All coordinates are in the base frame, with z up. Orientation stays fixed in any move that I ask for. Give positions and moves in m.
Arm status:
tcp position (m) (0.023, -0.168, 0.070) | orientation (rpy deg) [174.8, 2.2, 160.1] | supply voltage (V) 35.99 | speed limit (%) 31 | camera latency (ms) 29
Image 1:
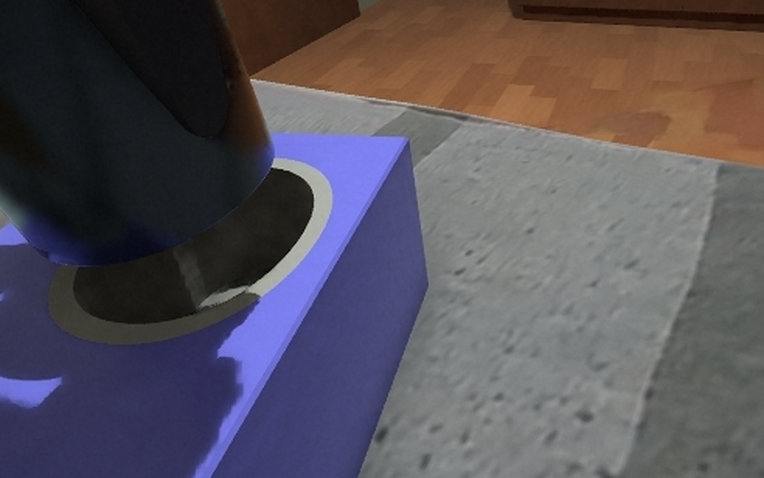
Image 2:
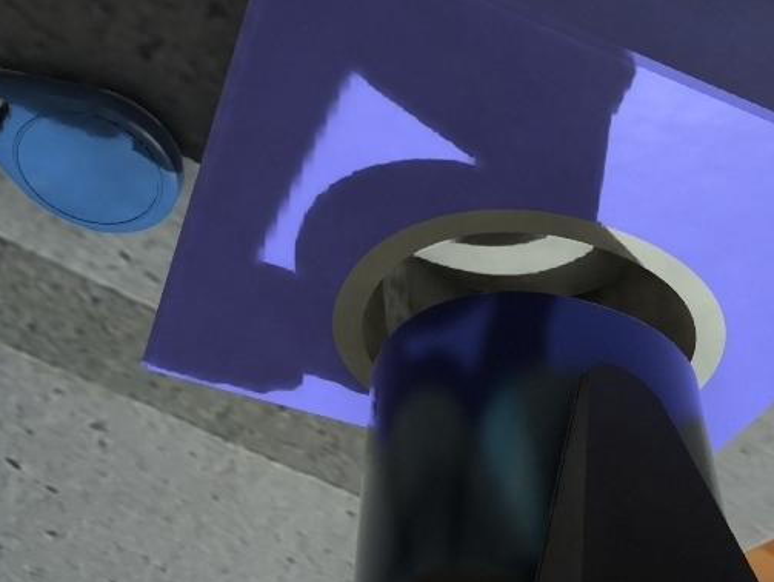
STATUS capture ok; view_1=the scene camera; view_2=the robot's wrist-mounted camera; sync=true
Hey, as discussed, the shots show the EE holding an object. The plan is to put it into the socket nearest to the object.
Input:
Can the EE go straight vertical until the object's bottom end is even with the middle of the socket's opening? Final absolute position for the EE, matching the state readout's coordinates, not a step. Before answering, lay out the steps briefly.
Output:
Now at (0.023, -0.168, 0.070)
Move by (0.000, 0.000, -0.009)
x: 0.023 + 0.000 = 0.023
y: -0.168 + 0.000 = -0.168
z: 0.070 - 0.009 = 0.061
So: (0.023, -0.168, 0.061)
